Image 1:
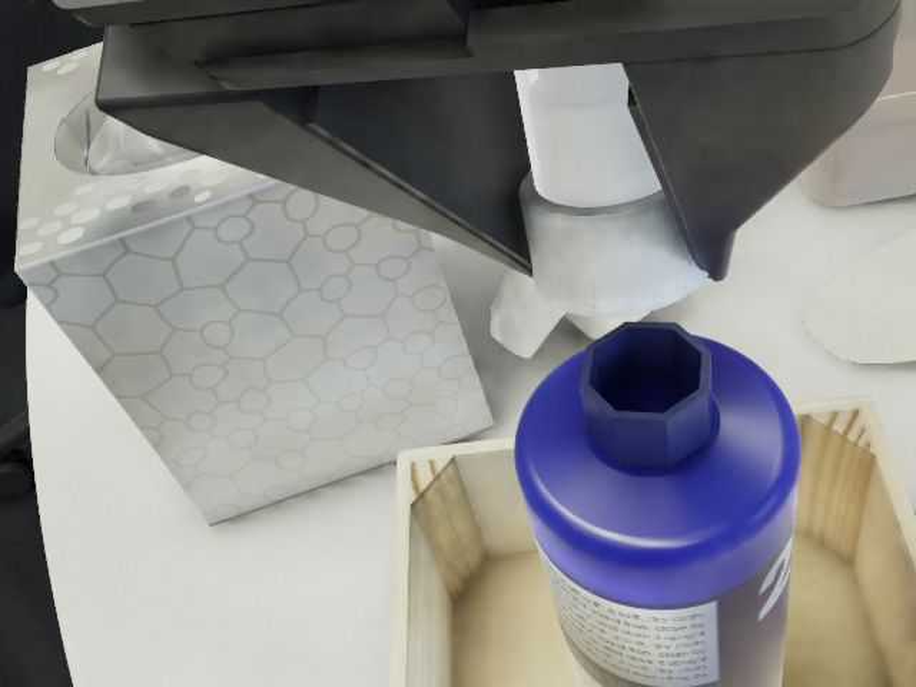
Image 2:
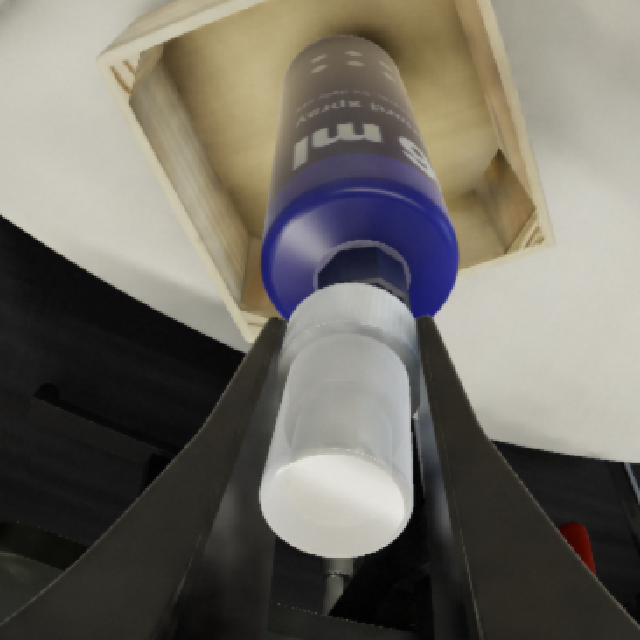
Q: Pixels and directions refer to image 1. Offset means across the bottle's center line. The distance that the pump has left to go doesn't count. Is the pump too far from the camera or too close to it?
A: Too far from the camera, by 7 mm.
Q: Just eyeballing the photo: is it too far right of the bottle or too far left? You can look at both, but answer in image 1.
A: It's too far left.
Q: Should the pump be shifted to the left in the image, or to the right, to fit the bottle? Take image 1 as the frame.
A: It should be shifted to the right.
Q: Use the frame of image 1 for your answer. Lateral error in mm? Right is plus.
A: -2 mm
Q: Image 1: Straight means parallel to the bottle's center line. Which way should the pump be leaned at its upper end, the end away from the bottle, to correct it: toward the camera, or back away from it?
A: Toward the camera
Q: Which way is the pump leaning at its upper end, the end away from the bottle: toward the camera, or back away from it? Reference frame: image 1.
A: Back away from it
